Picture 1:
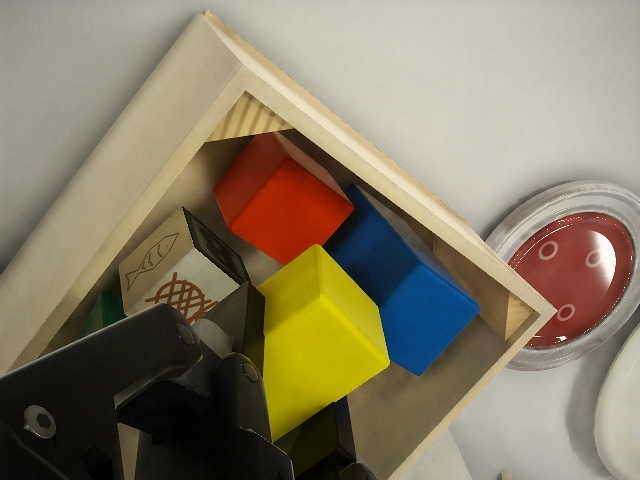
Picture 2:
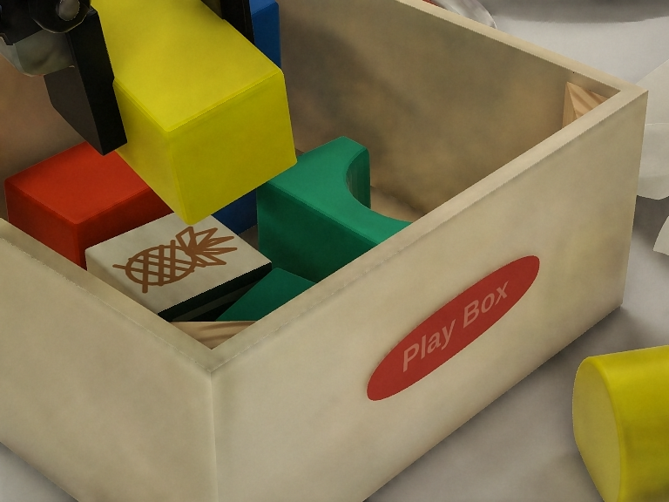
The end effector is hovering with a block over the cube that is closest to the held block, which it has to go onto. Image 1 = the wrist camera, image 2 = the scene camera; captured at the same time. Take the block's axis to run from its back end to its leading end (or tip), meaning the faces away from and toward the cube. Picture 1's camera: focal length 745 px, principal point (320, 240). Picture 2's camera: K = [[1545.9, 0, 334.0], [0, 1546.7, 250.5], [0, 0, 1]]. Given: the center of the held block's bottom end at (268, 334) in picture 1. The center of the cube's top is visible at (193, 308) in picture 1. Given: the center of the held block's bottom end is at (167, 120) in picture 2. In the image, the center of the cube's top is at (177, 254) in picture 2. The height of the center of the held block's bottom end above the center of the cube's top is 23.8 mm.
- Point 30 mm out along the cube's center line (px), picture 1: (211, 366)
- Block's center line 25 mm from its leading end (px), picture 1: (267, 388)
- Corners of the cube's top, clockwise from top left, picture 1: (121, 314), (195, 246), (262, 302), (192, 365)
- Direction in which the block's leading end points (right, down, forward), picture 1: [-0.06, -0.45, 0.89]
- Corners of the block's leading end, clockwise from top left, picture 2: (43, 79), (149, 23), (300, 162), (188, 229)
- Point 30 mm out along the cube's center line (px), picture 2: (167, 138)
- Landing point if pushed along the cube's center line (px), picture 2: (175, 209)
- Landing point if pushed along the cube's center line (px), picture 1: (249, 291)
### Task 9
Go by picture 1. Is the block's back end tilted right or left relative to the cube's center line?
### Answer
Left
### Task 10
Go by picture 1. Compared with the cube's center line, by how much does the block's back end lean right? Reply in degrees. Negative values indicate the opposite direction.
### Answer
-13
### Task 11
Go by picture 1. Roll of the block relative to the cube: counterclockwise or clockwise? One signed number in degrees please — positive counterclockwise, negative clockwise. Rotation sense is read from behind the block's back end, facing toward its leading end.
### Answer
0
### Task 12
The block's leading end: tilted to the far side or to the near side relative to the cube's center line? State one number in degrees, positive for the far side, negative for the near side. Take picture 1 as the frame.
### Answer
+5
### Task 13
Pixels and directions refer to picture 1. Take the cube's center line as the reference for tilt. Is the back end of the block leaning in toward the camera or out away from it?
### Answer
toward
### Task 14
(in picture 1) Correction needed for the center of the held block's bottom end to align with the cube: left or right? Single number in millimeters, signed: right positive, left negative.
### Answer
-18.1
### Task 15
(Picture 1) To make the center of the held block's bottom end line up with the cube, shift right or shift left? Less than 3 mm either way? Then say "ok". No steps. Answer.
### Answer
Left
